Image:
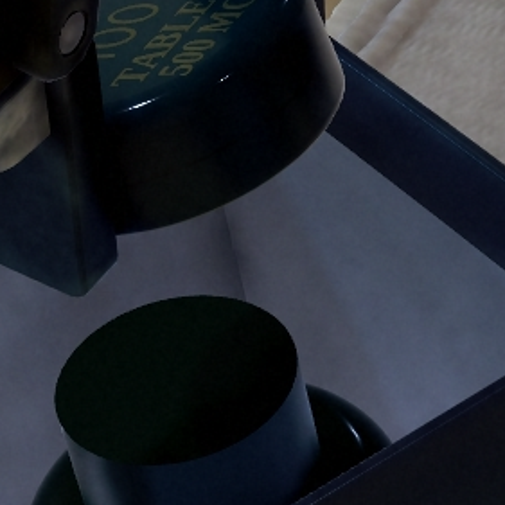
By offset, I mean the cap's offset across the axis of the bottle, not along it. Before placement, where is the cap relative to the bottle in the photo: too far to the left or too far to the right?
It's too far to the right.
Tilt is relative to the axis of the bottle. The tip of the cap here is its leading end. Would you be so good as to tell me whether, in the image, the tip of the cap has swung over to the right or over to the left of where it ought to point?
It has swung 10° over to the right.
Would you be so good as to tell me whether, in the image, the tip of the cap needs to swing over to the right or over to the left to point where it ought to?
It needs to swing 10° over to the left.
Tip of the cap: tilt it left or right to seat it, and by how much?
Left by 10°
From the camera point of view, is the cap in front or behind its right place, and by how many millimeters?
Behind, 5 mm
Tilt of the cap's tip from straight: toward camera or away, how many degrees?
Toward, 11°
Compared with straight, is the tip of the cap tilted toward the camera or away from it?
The tip is tilted 11° toward the camera.
